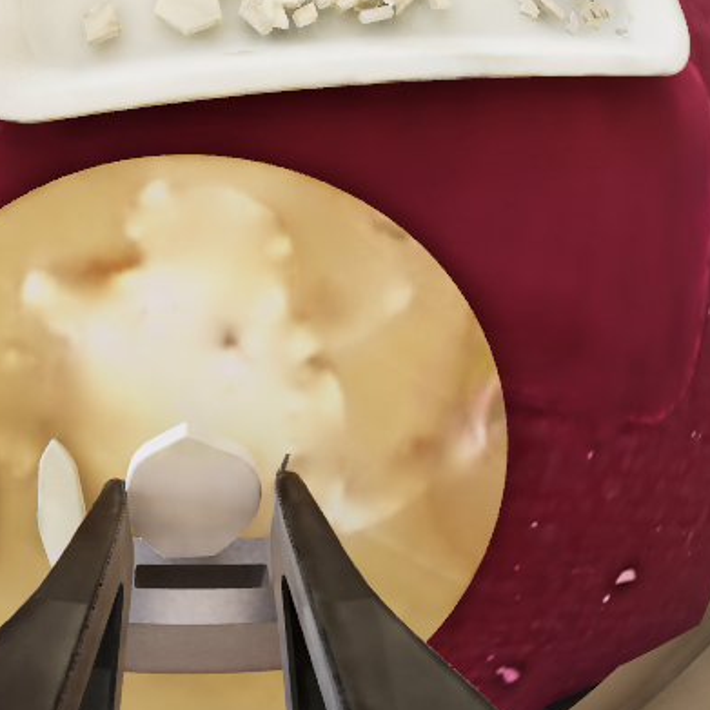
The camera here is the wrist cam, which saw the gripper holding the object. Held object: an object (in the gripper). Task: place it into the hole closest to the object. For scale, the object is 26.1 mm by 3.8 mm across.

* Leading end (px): (188, 552)
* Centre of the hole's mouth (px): (202, 576)
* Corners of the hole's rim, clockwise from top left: (135, 563), (267, 562), (270, 587), (133, 588)
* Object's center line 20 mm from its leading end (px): (190, 501)
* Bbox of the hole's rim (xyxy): [133, 562, 270, 588]
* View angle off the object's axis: 30°
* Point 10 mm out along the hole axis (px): (204, 554)
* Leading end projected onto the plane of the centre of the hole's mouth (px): (187, 556)
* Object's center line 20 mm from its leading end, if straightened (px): (190, 501)

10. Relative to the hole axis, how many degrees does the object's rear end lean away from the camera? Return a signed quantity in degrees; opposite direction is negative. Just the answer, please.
-1

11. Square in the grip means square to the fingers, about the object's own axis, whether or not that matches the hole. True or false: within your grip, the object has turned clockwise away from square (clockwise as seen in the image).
False

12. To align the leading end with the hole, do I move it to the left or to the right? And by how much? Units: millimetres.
3.3 mm right

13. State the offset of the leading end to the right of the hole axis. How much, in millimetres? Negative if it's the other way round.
-3.3

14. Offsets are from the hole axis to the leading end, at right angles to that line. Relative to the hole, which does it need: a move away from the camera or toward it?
toward

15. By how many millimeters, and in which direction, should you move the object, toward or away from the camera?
5.0 mm toward the camera
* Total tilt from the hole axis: 1°
